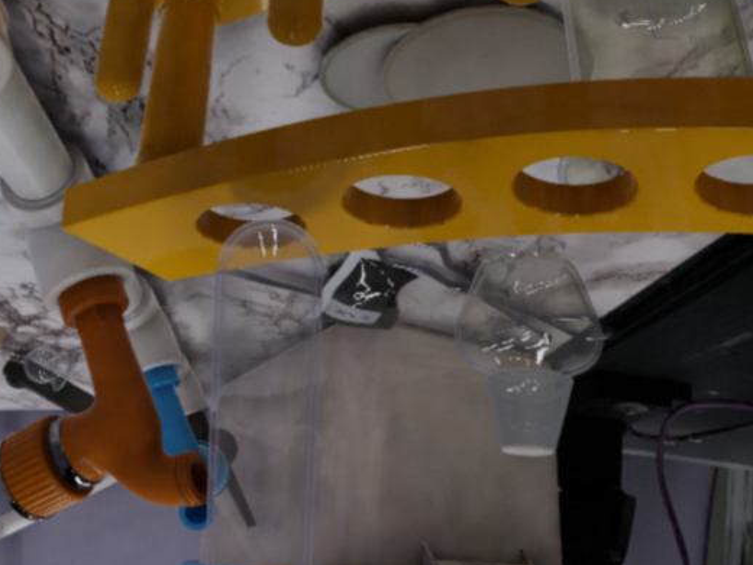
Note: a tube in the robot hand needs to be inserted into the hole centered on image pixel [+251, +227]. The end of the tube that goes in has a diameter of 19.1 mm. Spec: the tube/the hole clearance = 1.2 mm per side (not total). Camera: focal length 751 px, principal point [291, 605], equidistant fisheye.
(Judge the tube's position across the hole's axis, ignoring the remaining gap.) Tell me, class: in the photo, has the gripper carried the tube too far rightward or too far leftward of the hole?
It has carried it too far rightward.
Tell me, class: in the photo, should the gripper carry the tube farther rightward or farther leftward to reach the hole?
It should carry it farther leftward.
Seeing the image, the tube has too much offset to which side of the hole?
The right
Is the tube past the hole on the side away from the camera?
No
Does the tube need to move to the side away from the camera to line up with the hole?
Yes
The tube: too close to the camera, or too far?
Too close
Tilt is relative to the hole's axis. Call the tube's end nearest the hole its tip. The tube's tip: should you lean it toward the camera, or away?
away
